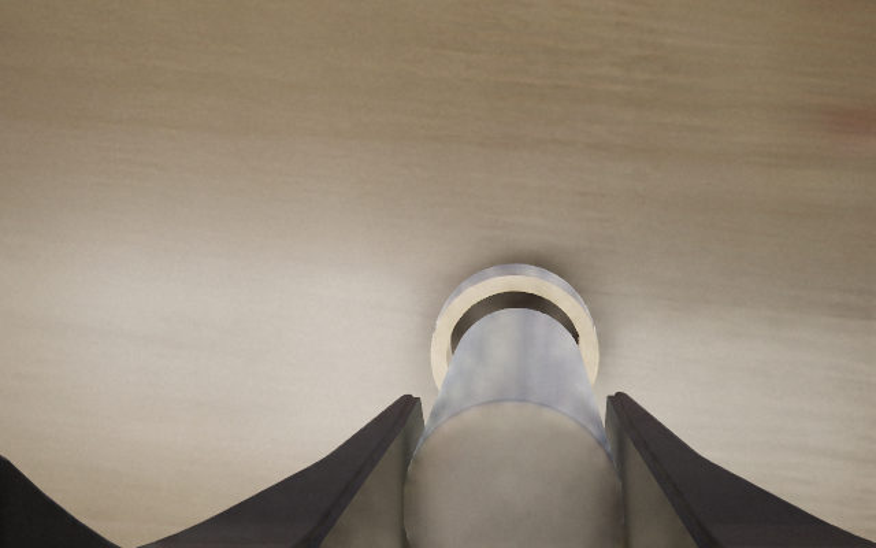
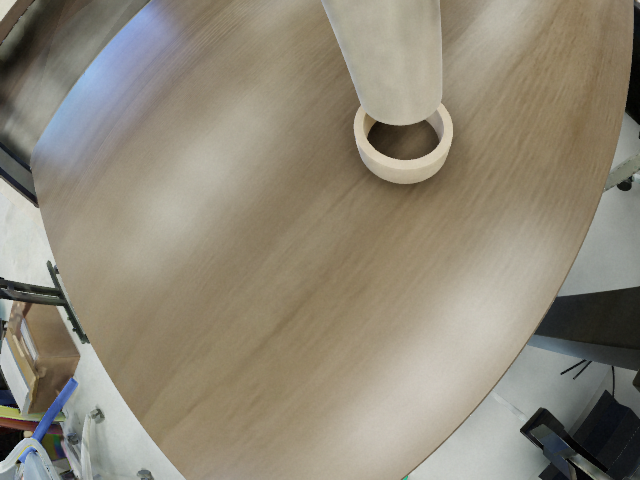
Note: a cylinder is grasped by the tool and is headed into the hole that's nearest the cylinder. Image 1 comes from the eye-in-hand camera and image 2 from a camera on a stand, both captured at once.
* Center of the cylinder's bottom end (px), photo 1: (517, 372)
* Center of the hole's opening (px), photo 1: (514, 357)
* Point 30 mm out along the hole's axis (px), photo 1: (515, 397)
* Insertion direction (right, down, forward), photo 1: [0.07, -0.20, 0.98]
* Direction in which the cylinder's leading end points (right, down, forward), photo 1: [0.09, -0.11, 0.99]
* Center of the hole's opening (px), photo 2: (403, 124)
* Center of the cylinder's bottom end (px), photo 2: (400, 93)
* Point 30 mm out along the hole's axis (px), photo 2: (403, 72)
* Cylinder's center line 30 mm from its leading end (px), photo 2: (388, 26)
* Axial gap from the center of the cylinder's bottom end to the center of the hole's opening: 17.7 mm
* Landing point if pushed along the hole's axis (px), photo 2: (400, 121)
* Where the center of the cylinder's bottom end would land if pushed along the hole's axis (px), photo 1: (516, 350)

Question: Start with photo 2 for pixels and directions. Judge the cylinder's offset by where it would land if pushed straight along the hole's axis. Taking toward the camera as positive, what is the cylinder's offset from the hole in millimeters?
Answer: -1.3 mm

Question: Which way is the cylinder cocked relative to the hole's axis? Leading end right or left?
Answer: Right

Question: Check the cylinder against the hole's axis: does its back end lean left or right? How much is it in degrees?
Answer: Left, 5 deg

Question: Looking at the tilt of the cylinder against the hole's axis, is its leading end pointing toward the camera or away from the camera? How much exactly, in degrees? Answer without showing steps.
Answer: Toward, 2 deg

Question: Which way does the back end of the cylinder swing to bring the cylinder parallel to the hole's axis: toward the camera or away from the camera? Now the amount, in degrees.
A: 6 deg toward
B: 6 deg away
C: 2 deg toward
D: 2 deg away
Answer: C

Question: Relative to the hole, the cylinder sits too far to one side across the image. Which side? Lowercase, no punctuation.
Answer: left

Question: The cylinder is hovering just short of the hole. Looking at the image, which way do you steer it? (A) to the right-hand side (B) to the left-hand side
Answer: A

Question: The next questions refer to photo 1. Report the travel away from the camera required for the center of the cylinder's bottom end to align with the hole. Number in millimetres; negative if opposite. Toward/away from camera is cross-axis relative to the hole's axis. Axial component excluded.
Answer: 1.7

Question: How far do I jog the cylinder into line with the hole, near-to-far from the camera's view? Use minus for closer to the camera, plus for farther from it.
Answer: +1.7 mm
